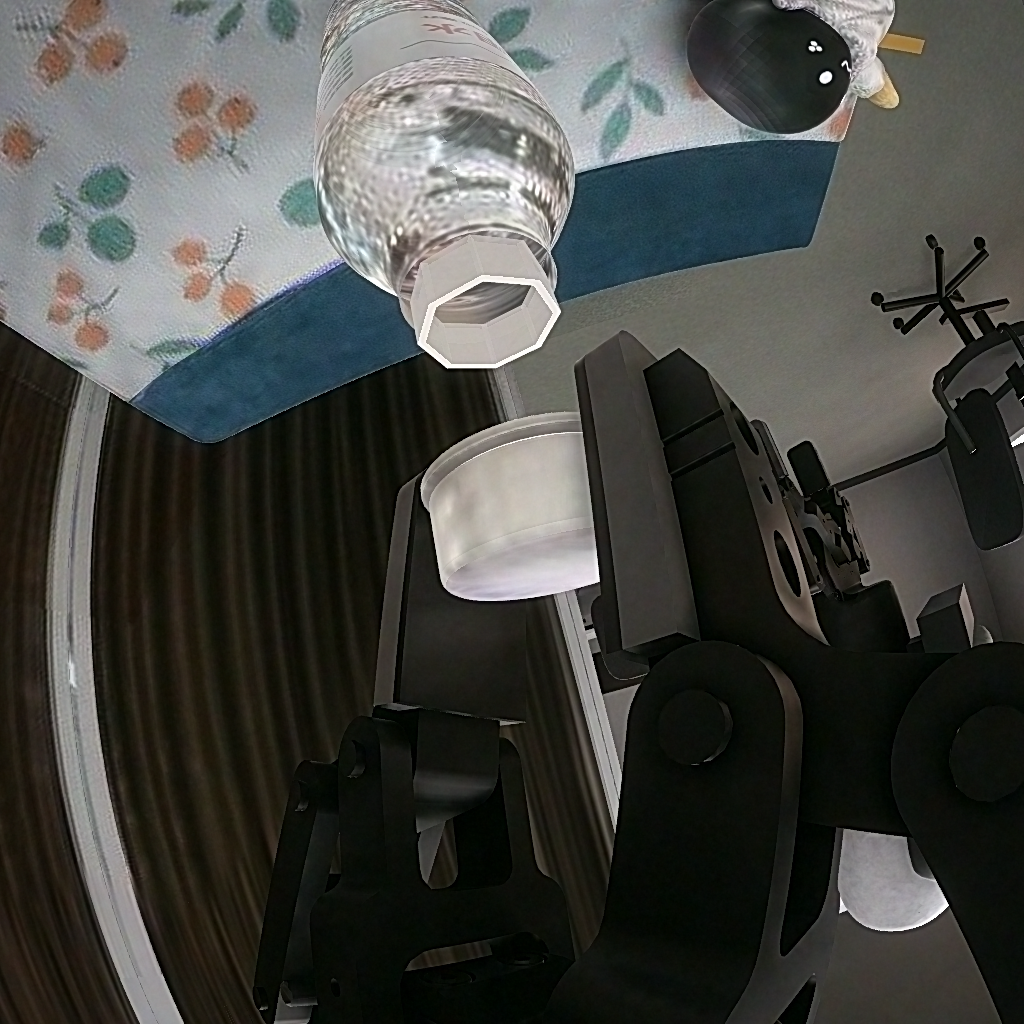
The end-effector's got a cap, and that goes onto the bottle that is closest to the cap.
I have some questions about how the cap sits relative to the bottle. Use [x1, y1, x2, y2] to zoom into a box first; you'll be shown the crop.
[280, 160, 770, 650]
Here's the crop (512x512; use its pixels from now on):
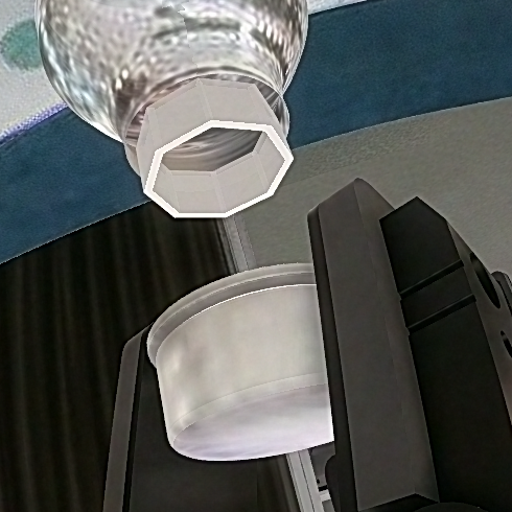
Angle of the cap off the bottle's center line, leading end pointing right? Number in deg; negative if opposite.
+3
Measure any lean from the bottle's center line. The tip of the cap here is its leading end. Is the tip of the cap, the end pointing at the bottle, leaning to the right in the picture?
Yes
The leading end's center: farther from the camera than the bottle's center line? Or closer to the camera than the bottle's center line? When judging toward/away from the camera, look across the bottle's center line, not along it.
Closer
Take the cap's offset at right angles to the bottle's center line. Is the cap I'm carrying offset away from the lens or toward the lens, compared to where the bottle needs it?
It's offset toward the lens.
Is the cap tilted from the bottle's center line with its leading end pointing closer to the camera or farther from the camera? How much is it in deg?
Farther, 2 degrees
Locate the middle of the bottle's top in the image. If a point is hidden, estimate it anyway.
(219, 174)
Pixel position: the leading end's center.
(266, 329)
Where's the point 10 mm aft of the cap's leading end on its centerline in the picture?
(282, 400)
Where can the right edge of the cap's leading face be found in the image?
(381, 301)
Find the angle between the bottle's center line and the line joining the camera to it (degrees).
50 degrees
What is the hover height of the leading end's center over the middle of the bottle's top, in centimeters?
3.2 cm
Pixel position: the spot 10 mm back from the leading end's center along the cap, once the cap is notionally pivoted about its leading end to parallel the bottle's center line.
(286, 400)
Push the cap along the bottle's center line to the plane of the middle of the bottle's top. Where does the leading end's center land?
(214, 154)
